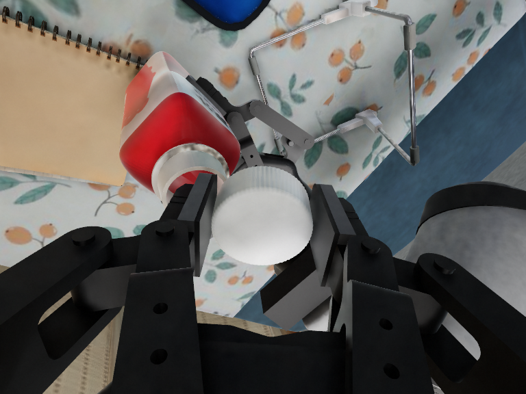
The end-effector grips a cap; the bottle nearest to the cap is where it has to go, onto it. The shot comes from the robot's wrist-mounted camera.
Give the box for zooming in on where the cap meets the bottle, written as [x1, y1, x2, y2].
[70, 60, 360, 350]
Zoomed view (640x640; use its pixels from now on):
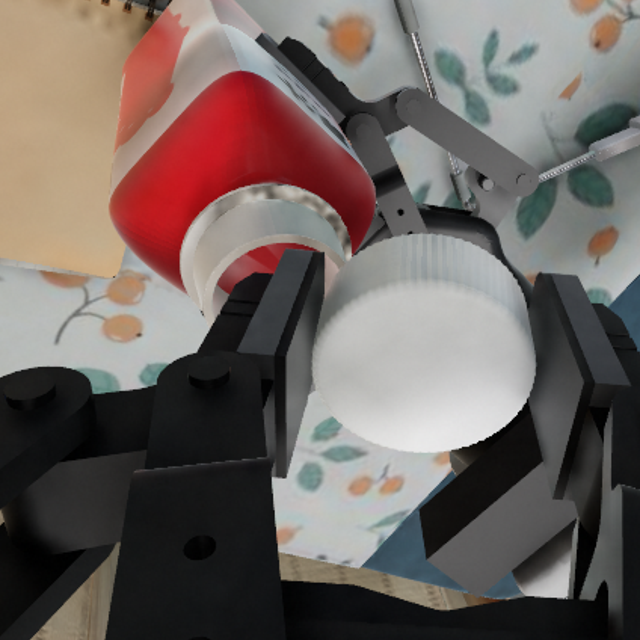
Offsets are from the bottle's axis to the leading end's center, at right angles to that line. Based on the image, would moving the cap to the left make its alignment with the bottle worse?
No
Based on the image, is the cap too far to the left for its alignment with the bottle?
No
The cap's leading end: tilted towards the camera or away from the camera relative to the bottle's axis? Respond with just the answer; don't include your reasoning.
Away
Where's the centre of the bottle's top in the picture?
(281, 301)
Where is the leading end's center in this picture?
(424, 322)
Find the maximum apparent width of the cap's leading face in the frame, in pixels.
205 px
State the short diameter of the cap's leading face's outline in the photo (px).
166 px
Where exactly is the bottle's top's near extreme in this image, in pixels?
(249, 241)
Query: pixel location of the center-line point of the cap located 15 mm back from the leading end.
(423, 372)
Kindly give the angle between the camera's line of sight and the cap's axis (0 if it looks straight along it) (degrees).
36 degrees
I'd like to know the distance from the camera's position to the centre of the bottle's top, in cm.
14.7 cm
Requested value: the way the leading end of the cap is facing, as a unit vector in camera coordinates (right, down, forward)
[0.01, -0.57, 0.82]
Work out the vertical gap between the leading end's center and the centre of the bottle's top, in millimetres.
24 mm
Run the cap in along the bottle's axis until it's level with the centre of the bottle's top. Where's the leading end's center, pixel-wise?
(388, 261)
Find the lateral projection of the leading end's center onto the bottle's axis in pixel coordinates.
(302, 370)
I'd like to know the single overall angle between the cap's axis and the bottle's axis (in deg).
21 degrees
